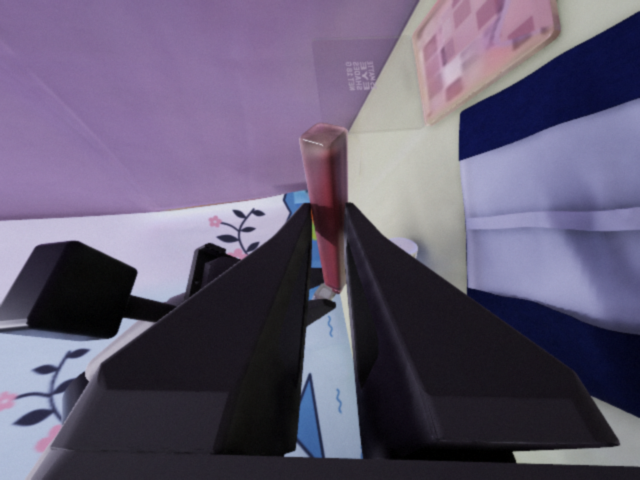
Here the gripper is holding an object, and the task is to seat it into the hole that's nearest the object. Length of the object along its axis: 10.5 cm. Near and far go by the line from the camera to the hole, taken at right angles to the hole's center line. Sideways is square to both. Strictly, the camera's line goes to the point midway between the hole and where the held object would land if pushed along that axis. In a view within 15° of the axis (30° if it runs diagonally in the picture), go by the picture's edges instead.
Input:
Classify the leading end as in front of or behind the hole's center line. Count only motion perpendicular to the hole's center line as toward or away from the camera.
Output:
Behind
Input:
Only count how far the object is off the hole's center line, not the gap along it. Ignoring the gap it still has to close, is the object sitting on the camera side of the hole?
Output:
No
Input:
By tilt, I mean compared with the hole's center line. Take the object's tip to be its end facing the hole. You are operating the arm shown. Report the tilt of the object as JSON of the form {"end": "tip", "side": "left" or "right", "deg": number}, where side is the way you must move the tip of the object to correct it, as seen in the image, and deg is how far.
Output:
{"end": "tip", "side": "left", "deg": 16}
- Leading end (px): (337, 289)
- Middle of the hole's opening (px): (325, 293)
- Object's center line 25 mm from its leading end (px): (335, 269)
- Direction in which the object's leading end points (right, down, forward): [0.10, 0.62, 0.78]
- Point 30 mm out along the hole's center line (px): (334, 275)
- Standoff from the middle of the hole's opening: 2.8 mm
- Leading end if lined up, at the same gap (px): (325, 292)
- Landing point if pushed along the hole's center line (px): (336, 290)
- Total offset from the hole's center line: 8.1 mm
